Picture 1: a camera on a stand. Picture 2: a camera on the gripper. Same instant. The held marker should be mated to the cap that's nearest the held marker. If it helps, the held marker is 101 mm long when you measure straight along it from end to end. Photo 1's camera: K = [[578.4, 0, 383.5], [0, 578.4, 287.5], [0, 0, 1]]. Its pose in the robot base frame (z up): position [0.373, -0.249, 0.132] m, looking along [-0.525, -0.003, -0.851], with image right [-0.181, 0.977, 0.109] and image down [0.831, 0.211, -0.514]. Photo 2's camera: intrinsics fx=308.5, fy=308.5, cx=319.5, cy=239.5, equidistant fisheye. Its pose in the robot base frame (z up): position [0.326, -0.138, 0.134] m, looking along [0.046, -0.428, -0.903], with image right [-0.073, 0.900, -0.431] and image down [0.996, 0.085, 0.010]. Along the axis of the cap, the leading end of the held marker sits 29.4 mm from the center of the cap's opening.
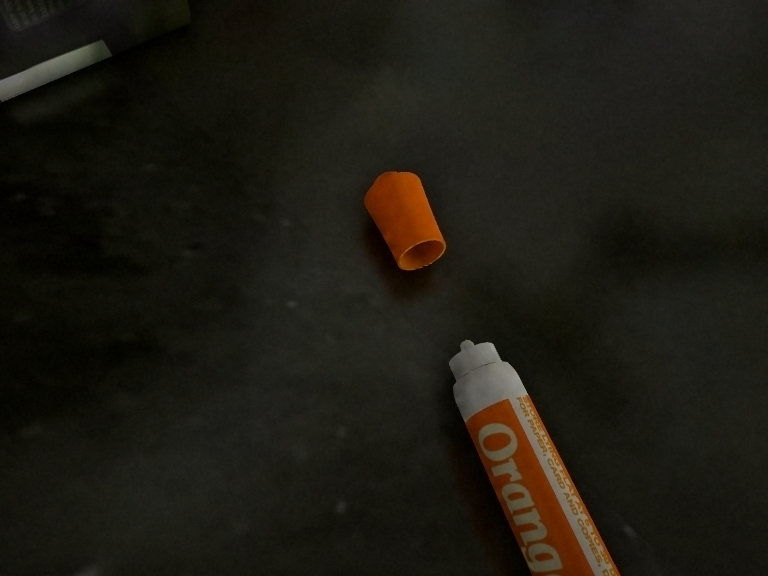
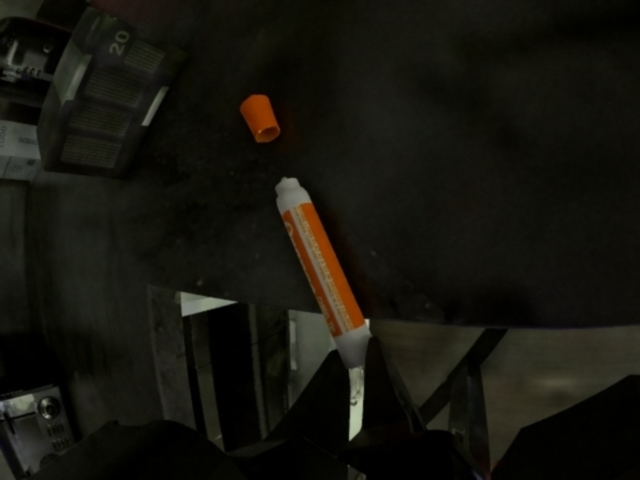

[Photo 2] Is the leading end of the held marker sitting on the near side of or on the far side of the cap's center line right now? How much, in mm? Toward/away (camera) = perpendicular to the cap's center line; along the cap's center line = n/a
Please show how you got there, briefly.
Photo 2: leading end at (283, 177), cap at (267, 134)
Photo 1: leading end at (464, 340), cap at (421, 255)
Let g be the gap along the axis, d the offset away from photo 2's camera, and s the offset to the right in photo 2
s ≈ -1.6 mm
In photo 2 it looks 23.9 mm out along the axis: 0.85 g + 0.53 d = 23.9
In photo 1 it looks 0.3 mm across the axis (right is positive): -0.74 d + 0.68 s = 0.3
Solving: g = 29.3 mm, d = -1.9 mm
=> 1.9 mm to the near side
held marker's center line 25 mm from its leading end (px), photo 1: (507, 431)
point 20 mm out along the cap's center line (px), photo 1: (450, 313)
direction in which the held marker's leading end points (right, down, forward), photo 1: [-0.35, -0.82, 0.46]
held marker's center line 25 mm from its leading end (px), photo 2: (301, 219)
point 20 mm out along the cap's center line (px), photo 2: (280, 163)
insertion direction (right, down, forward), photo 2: [-0.40, -0.90, 0.18]
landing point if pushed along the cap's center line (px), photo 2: (264, 134)
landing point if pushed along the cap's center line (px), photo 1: (421, 250)
